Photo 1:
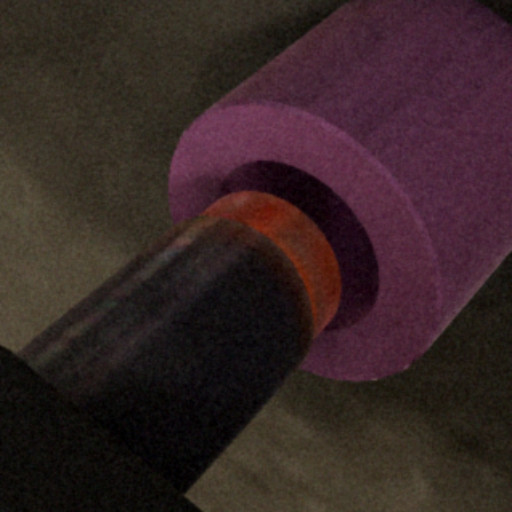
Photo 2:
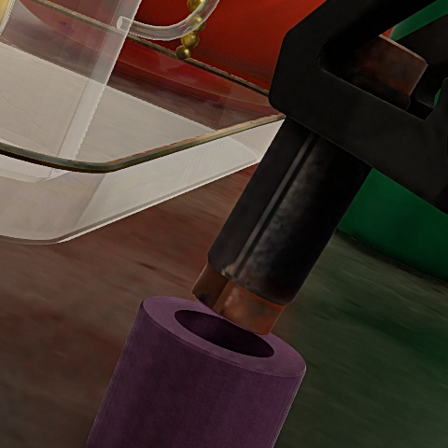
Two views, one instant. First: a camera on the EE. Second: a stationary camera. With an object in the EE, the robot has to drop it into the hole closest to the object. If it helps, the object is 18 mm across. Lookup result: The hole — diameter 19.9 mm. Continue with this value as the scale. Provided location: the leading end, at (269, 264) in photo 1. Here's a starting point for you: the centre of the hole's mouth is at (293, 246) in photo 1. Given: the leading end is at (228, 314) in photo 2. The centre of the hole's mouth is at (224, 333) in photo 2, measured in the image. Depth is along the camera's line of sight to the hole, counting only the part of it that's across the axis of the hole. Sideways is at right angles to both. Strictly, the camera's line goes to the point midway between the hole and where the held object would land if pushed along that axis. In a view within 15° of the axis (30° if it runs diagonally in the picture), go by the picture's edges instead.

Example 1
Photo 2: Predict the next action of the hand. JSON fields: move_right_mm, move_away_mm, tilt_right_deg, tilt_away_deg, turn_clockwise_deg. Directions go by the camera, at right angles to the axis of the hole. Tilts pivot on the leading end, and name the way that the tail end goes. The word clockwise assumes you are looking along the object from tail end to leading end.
{"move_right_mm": 0.6, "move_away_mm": -0.2, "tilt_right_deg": -8, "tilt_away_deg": -5, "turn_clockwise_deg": 0}
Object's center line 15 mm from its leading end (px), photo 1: (191, 337)
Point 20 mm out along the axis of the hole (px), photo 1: (175, 358)
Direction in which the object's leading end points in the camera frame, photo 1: [0.54, -0.32, 0.78]
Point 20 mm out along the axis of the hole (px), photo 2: (264, 235)
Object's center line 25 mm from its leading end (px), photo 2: (296, 197)
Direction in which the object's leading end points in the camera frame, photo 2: [-0.47, 0.86, 0.20]
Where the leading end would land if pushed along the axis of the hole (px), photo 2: (221, 331)
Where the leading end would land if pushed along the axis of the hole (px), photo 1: (289, 245)
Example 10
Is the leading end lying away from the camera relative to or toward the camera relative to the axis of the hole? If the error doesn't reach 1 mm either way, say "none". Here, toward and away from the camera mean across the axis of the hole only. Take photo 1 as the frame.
none
